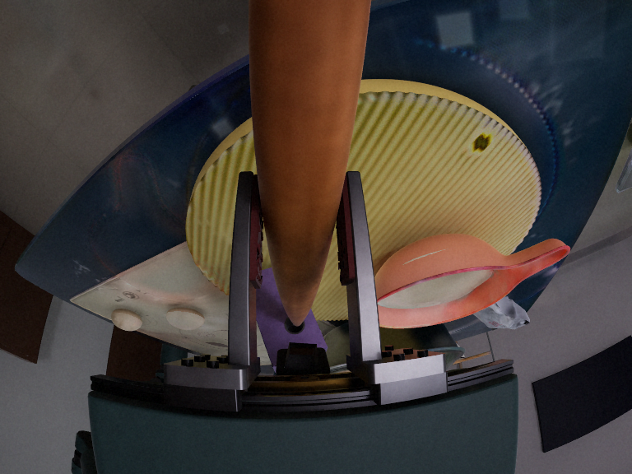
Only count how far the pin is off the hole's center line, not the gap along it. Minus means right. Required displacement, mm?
2.3 mm
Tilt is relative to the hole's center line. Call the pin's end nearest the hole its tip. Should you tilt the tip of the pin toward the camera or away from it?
toward
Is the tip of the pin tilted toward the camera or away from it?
away
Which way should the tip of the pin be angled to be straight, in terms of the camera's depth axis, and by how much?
Toward the camera, 4.5°
